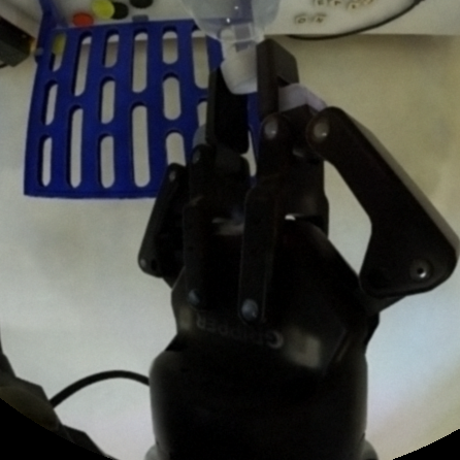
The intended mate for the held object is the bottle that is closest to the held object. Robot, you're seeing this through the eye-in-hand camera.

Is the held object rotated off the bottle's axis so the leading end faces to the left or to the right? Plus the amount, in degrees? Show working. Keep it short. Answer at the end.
Leading end at (248, 59)
10 mm back along its center line: (254, 78)
If it were straight, that would be at (252, 78)
The difference has a component of 2.2 px to the right
At about 2.13 px/mm, that's 2.2 / 2.13 = 1.0 mm
Its rear end leans asin(1.0 / 10) = 6° that way, so its leading end points to the left
Answer: 6° left

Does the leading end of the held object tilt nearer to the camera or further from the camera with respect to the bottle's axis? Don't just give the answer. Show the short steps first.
Leading end at (248, 59)
10 mm back along its center line: (254, 78)
If it were straight, that would be at (252, 78)
The difference has a component of 1.4 px further from the camera
At about 0.92 px/mm, that's 1.4 / 0.92 = 1.5 mm
Its rear end leans asin(1.5 / 10) = 9° that way, so its leading end points nearer to the camera
Answer: nearer

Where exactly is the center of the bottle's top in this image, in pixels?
(243, 51)

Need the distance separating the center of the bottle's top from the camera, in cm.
14.1 cm

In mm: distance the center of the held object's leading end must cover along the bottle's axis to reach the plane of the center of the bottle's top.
5.2 mm

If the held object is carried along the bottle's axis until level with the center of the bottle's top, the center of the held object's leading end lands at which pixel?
(247, 50)
